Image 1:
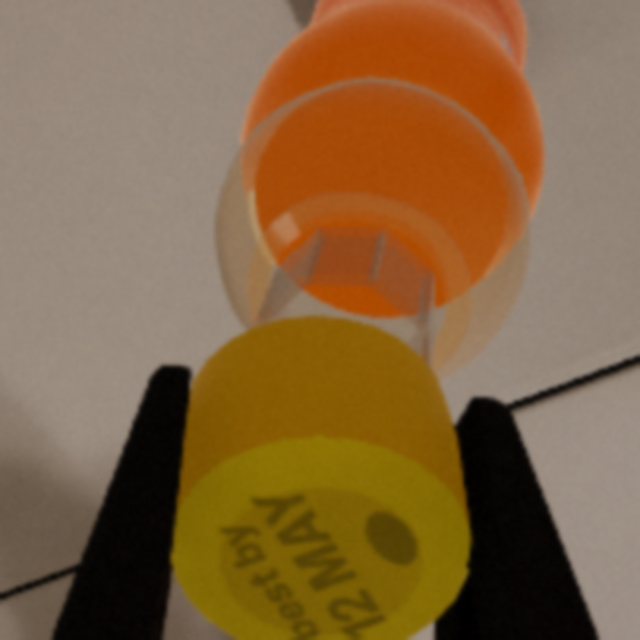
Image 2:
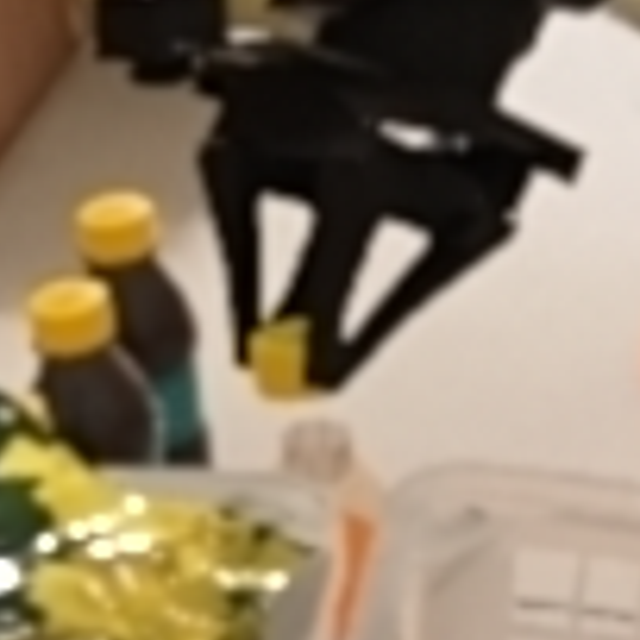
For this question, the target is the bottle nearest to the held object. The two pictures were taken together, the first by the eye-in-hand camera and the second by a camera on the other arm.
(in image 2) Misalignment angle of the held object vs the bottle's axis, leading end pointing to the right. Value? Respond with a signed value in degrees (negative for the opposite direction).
2

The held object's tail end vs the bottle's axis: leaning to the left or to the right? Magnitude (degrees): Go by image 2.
Left, 2°
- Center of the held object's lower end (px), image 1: x=315, y=424
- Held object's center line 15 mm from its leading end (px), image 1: x=319, y=531

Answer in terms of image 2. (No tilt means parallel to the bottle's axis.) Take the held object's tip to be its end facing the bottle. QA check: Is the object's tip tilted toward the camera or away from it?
The tip is tilted 12° toward the camera.

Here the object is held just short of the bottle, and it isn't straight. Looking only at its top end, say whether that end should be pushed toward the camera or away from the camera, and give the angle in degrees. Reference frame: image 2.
Toward the camera, 12°
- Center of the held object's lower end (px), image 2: x=301, y=386
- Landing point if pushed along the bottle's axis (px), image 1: x=343, y=313
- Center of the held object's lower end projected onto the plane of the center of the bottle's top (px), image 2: x=304, y=444
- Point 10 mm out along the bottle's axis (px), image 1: x=332, y=394
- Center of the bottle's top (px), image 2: x=316, y=436
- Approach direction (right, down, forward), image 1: [0.21, -0.32, 0.93]
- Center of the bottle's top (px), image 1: x=342, y=353

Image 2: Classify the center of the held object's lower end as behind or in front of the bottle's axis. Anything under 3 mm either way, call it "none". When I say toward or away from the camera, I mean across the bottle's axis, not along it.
In front
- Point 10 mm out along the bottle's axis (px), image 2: x=315, y=413
